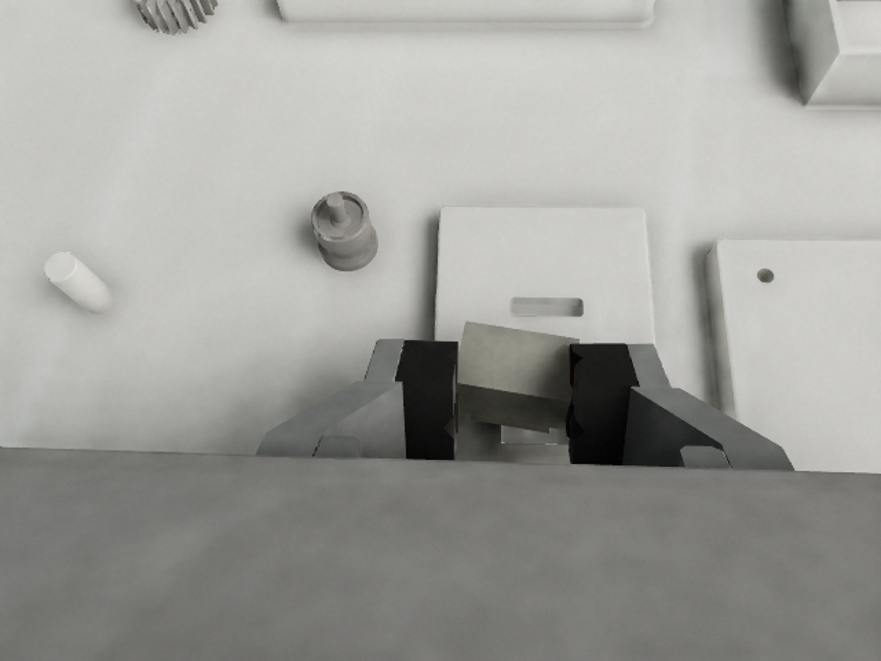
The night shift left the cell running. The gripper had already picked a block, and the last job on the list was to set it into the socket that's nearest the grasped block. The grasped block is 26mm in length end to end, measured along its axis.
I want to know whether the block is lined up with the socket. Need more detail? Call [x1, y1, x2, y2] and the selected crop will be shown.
[430, 250, 710, 530]
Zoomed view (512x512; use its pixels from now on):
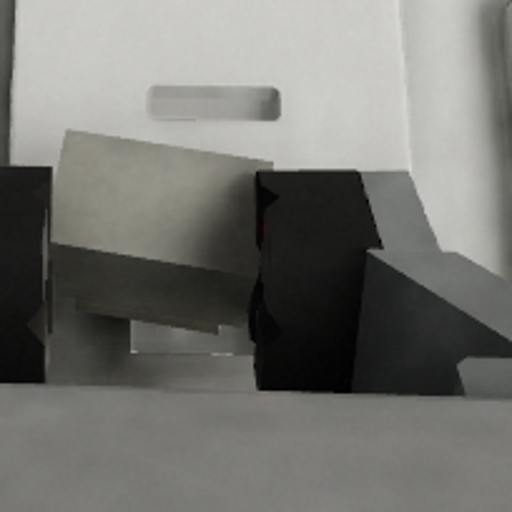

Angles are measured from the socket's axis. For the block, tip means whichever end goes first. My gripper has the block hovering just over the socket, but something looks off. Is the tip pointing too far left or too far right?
Too far right.

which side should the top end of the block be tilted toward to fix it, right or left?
right

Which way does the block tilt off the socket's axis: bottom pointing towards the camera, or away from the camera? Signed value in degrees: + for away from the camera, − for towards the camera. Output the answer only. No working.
-3

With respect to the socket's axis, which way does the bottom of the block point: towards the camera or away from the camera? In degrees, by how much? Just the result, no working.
3° towards

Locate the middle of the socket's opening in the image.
(209, 311)

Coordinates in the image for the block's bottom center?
(151, 289)

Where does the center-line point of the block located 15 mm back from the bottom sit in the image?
(155, 242)

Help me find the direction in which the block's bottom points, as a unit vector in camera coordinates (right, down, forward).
[0.06, 0.42, 0.90]

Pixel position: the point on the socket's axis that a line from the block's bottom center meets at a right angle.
(213, 301)

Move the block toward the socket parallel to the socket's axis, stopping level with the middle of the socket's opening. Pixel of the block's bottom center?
(149, 299)

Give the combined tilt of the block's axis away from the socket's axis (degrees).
3
